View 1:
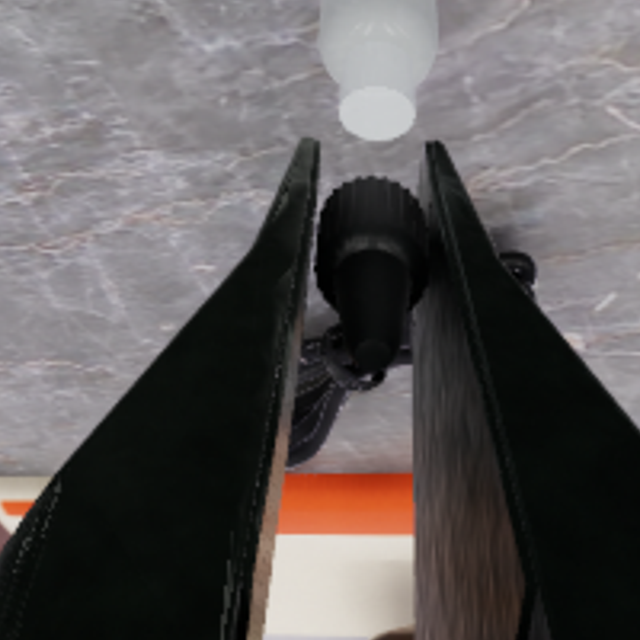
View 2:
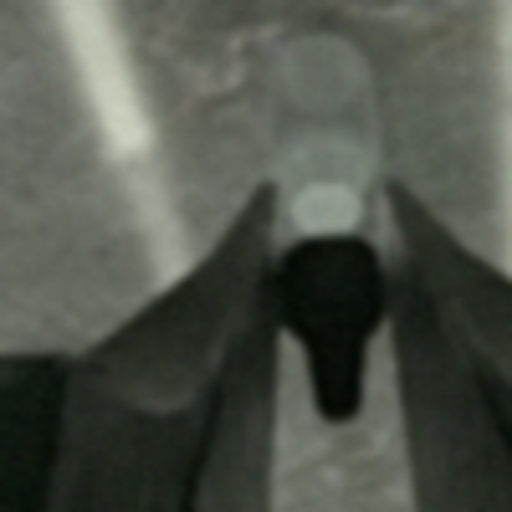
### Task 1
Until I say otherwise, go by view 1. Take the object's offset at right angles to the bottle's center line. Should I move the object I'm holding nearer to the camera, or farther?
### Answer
I should move it nearer.
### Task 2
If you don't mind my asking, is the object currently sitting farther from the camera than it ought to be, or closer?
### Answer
farther
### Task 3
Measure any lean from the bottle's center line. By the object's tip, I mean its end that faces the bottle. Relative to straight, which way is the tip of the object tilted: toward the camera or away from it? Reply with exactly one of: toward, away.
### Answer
away
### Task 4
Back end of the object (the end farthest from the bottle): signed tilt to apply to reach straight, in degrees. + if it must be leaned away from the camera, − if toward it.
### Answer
19°
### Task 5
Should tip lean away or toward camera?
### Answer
toward
